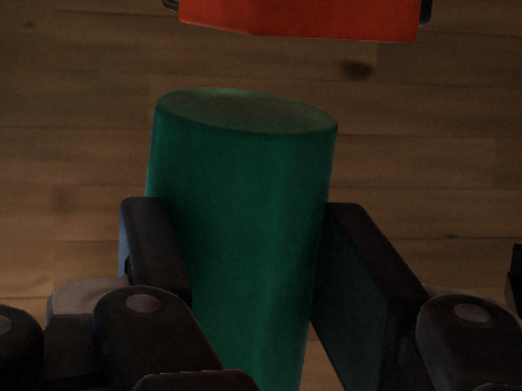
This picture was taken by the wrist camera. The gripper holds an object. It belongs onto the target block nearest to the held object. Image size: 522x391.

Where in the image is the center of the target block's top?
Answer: (290, 33)
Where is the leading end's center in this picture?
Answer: (245, 108)
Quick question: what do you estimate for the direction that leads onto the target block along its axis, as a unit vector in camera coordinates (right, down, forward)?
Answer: [0.07, -0.99, -0.12]
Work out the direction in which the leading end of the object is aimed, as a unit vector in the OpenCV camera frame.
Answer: [0.07, -0.97, -0.25]
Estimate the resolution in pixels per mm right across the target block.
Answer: 6.1
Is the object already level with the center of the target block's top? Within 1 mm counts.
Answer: No
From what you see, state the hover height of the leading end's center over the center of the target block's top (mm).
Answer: 13.1 mm
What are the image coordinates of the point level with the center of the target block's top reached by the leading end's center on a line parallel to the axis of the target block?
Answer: (252, 31)
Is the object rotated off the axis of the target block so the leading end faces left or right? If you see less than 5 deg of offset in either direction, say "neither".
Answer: neither
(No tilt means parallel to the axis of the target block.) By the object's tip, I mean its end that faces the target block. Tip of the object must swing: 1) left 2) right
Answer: 1
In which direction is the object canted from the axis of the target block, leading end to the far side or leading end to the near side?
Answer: Near side
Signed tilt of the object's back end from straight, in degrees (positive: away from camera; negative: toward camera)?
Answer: +7°
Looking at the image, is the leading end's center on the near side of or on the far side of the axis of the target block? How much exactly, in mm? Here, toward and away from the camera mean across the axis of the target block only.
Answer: Hard to tell from this view: somewhere between 19.0 mm to the near side and 1.0 mm to the far side. A closer look or another angle would help.
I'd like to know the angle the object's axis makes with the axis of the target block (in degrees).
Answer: 7 deg
